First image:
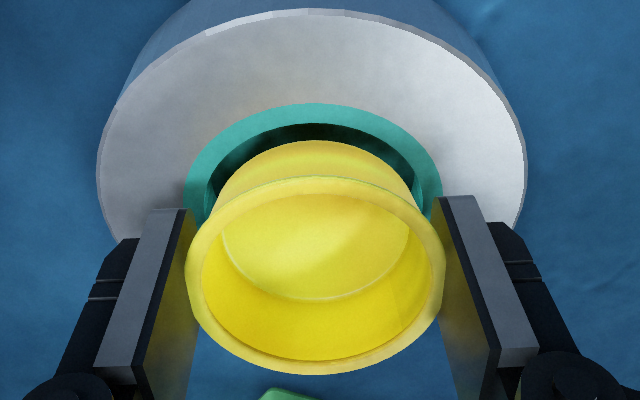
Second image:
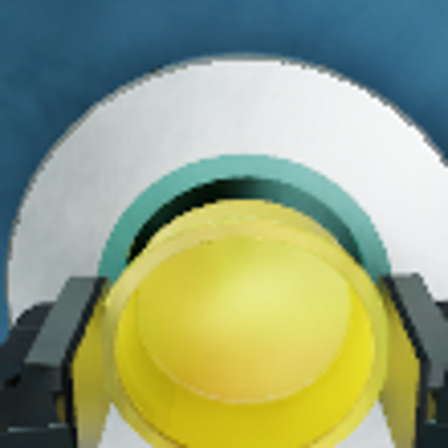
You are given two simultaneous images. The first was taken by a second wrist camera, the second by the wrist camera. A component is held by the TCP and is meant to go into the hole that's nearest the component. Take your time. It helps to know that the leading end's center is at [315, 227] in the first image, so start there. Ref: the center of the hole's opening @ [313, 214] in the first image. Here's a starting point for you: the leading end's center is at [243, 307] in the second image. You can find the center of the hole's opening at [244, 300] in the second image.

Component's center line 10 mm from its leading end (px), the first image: [315, 258]
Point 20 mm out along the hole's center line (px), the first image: [315, 287]
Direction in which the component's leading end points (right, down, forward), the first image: [-0.02, -0.56, 0.83]
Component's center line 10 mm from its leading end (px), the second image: [244, 332]
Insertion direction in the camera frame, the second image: [-0.01, -0.02, 1.00]
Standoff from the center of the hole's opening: 4.1 mm
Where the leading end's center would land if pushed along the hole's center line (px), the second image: [243, 300]
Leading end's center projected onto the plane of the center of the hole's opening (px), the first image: [314, 213]
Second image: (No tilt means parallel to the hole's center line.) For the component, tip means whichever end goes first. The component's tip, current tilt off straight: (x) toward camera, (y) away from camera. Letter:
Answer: x
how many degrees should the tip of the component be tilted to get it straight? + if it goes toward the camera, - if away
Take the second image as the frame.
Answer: -7°
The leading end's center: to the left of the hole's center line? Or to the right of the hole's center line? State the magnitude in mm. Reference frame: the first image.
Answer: 0.3 mm right
